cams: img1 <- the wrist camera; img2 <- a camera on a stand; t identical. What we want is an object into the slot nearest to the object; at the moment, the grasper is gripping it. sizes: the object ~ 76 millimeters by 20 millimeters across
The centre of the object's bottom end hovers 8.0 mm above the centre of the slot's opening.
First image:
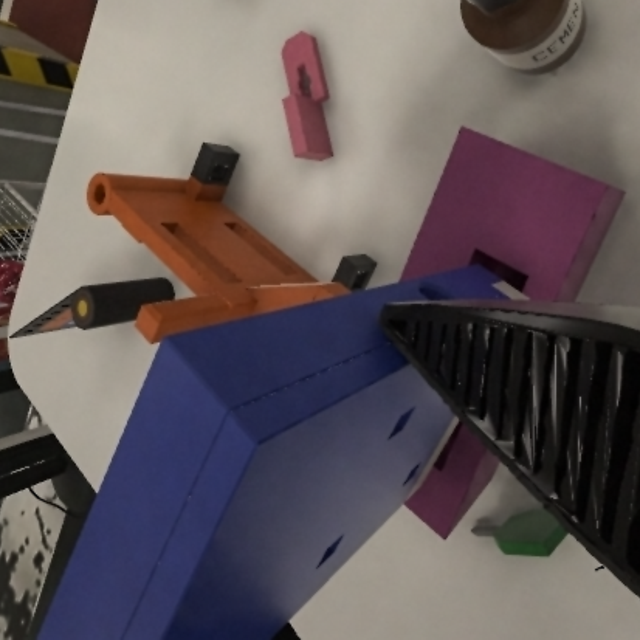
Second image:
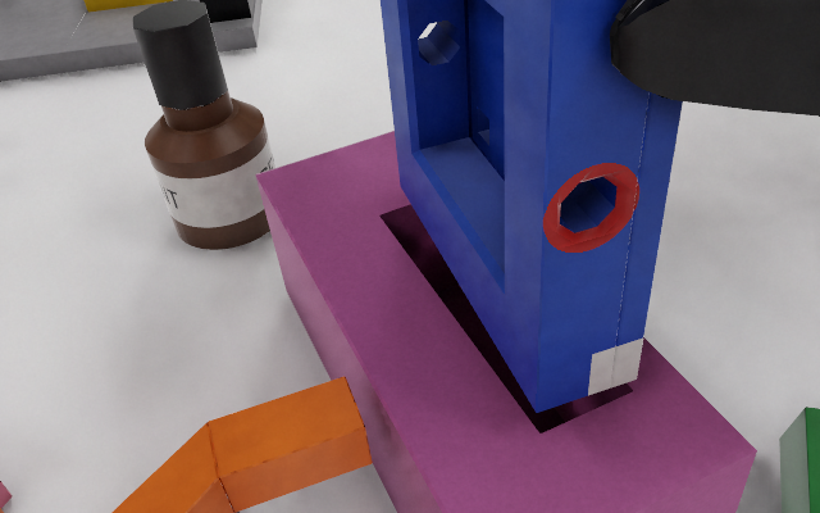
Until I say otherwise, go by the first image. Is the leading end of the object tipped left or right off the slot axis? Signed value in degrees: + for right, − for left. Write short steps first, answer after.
Leading end at (449, 376)
50 mm back along its center line: (359, 437)
If it were straight, that would be at (358, 436)
The difference has a component of 1.7 px right
At about 3.49 px/mm, that's 1.7 / 3.49 = 0.5 mm
Its back end leans asin(0.5 / 50) = 1° that way, so its leading end points left
So: -1

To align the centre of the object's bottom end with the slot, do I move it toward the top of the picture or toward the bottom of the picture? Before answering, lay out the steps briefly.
Leading end at (449, 376), slot at (458, 360)
Gap along the axis ≈ 8.0 mm
Pushed straight in, it lands at (459, 370)
Its miss has a component of 9.2 px toward the bottom of the picture
Scale that way ≈ 2.94 px/mm
Offset = 9.2 / 2.94 = 3.1 mm
So: up

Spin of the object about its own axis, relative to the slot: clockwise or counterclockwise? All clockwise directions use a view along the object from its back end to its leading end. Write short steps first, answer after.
Across its leading end, its midline runs from (426, 357) to (473, 396)
Matched to the slot, that would run from (424, 360) to (474, 394)
So it's rolled about 6° clockwise
So: clockwise
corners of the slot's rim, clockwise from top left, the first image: (475, 247), (528, 276), (441, 472), (395, 435)
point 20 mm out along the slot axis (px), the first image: (430, 377)
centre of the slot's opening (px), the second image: (487, 290)
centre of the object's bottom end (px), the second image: (499, 267)
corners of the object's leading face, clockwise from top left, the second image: (400, 186), (474, 167), (637, 379), (536, 414)
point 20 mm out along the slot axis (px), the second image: (485, 219)
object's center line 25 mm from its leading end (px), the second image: (498, 170)
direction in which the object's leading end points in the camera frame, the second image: [0.08, 0.76, 0.64]
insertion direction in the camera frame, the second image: [0.09, 0.76, 0.64]
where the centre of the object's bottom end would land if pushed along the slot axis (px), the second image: (500, 294)

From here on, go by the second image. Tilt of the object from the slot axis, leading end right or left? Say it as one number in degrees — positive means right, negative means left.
-1
